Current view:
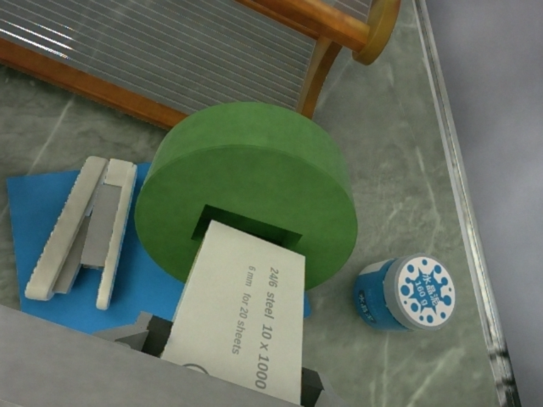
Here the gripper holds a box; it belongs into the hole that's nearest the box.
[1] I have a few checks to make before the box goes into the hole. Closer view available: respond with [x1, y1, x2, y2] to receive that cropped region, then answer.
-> [110, 127, 390, 407]
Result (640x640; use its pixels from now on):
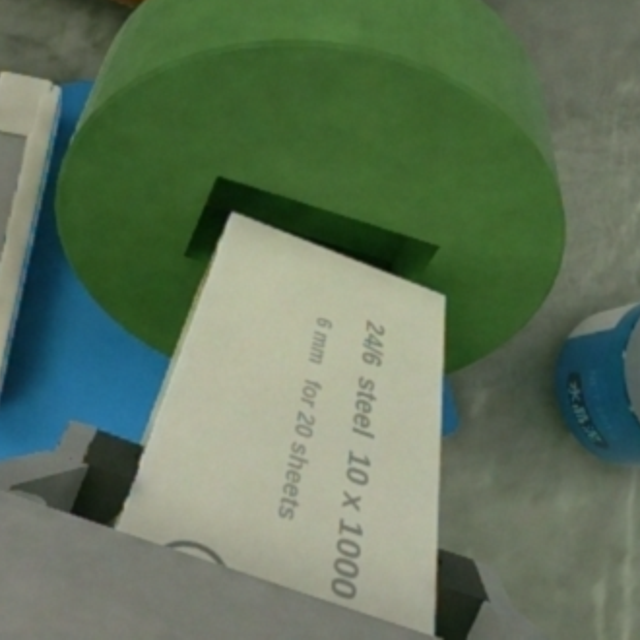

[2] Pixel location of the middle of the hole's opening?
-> (310, 251)

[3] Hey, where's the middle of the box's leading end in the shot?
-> (319, 294)

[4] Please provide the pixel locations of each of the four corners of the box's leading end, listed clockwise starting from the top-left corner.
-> (232, 210), (446, 295), (397, 370), (196, 294)

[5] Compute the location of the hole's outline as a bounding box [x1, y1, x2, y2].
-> [183, 175, 440, 317]

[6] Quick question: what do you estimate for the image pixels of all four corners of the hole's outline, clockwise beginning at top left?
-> (217, 175), (440, 246), (391, 317), (183, 256)

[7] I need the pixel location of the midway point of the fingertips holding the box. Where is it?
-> (273, 524)

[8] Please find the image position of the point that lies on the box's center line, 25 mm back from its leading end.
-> (305, 362)

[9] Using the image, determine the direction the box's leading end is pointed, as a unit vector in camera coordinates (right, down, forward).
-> [0.09, -0.54, 0.83]

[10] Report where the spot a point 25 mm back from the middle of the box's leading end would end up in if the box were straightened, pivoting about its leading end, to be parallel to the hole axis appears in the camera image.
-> (311, 374)

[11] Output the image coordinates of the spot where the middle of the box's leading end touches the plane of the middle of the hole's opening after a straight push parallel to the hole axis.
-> (321, 271)

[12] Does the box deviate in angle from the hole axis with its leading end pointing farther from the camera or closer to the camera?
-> Farther

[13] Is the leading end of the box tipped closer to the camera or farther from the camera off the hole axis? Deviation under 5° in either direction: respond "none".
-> Farther

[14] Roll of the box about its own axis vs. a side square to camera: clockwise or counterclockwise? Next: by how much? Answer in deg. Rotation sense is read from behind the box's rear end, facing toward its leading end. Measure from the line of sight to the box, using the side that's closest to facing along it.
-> 12.8° clockwise

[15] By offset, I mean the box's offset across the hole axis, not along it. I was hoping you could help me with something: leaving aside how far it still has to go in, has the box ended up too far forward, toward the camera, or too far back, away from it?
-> back
